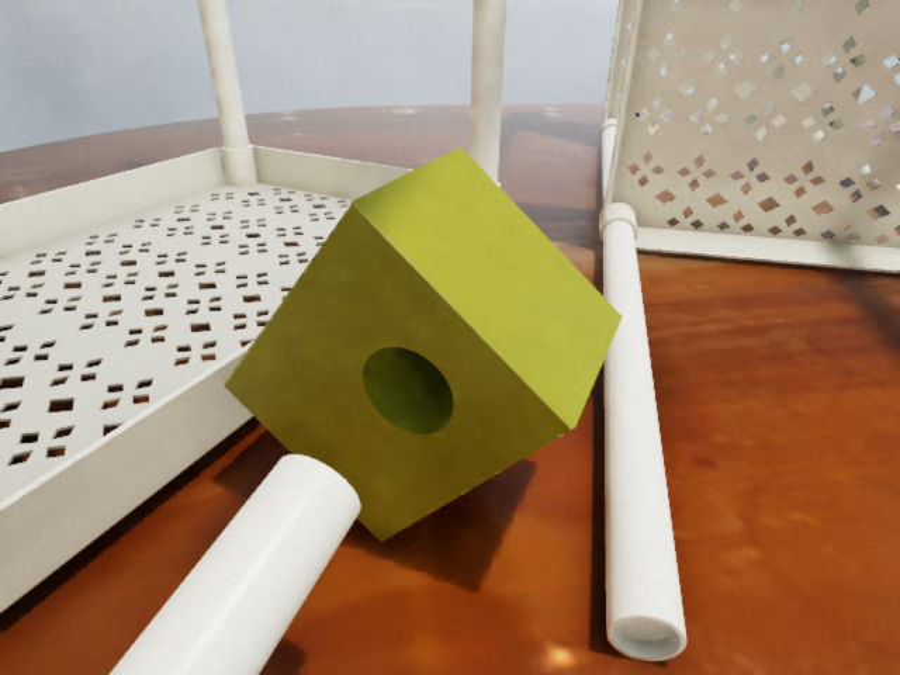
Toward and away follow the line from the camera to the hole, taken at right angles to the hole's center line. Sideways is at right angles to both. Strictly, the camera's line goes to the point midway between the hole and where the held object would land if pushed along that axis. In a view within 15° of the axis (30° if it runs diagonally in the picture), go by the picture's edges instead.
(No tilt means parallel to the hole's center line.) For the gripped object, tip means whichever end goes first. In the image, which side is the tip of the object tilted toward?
Left

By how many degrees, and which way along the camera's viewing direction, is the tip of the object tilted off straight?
8° toward the camera

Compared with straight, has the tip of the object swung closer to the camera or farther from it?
closer
